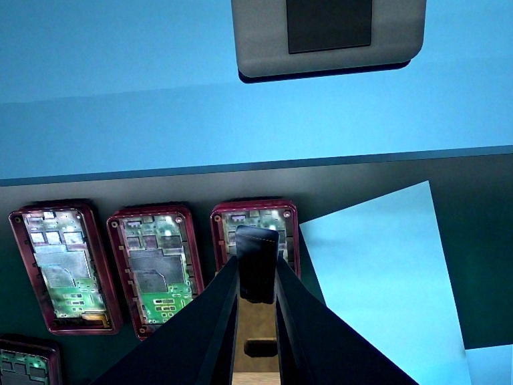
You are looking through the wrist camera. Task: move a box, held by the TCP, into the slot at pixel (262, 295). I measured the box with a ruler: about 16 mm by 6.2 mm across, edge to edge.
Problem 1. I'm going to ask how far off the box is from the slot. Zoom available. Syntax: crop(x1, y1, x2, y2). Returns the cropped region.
crop(140, 195, 330, 385)
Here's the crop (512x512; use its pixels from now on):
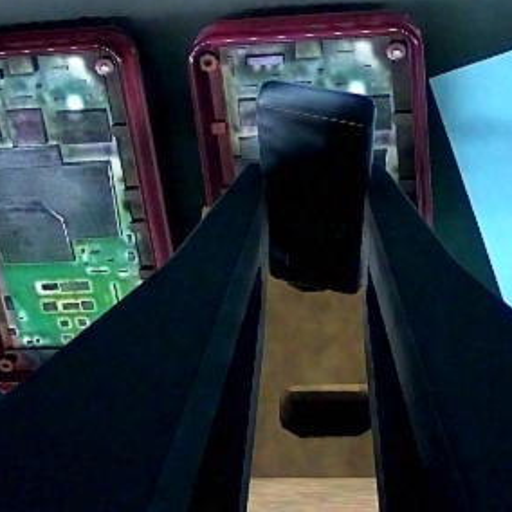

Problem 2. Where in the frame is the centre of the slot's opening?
[328, 270]

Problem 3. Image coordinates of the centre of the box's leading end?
[315, 276]

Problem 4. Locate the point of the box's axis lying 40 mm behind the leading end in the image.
[315, 126]

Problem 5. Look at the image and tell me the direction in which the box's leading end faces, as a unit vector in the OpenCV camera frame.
[0.00, 0.76, 0.65]

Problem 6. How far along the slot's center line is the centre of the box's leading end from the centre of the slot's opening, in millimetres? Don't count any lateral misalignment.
28.3 mm

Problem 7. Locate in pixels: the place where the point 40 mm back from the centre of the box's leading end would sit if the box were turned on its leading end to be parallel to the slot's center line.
[279, 152]

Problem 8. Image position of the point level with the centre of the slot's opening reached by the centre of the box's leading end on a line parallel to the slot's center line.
[332, 334]

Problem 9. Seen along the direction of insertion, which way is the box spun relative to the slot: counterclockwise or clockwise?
It's spun clockwise.

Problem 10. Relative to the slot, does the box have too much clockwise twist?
Yes.

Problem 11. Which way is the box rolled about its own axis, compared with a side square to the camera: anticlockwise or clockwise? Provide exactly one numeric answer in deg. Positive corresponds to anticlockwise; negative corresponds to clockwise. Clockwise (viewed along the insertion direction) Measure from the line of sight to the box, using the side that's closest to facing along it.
-13

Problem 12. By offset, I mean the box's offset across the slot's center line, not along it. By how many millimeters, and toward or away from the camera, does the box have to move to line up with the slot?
12.7 mm away from the camera.

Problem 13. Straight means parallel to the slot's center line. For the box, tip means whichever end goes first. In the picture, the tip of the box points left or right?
left

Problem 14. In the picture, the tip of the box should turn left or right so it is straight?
right

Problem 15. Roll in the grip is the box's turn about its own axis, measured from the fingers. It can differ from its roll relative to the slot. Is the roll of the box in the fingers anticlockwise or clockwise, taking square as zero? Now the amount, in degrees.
Clockwise, 13°

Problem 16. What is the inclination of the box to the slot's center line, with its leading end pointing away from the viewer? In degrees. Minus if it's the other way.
-4

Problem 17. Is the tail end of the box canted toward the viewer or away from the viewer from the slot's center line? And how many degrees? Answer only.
Away, 4°
